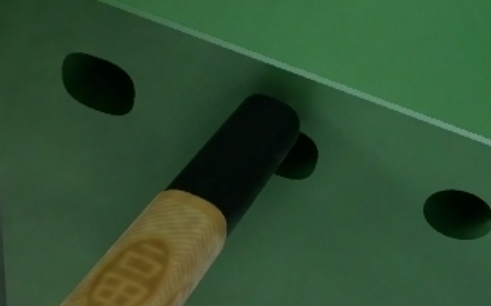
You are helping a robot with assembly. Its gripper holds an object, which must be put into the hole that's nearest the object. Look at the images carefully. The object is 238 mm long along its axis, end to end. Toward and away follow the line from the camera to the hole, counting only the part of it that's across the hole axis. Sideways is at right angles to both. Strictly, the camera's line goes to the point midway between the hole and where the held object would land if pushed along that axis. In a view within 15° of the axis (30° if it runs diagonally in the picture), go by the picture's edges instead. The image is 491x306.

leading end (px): (271, 119)
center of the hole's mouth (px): (281, 151)
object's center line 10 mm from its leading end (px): (228, 174)
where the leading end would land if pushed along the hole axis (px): (277, 109)
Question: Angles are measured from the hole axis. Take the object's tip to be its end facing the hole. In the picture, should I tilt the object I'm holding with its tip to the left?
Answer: Yes
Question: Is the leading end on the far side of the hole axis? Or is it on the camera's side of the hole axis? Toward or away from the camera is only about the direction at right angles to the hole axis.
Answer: camera's side
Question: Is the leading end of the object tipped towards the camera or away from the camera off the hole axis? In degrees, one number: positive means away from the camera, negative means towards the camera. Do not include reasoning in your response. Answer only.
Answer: 7
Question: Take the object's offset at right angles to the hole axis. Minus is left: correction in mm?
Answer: 2.6 mm
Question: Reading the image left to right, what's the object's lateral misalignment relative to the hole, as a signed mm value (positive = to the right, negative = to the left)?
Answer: -2.6 mm
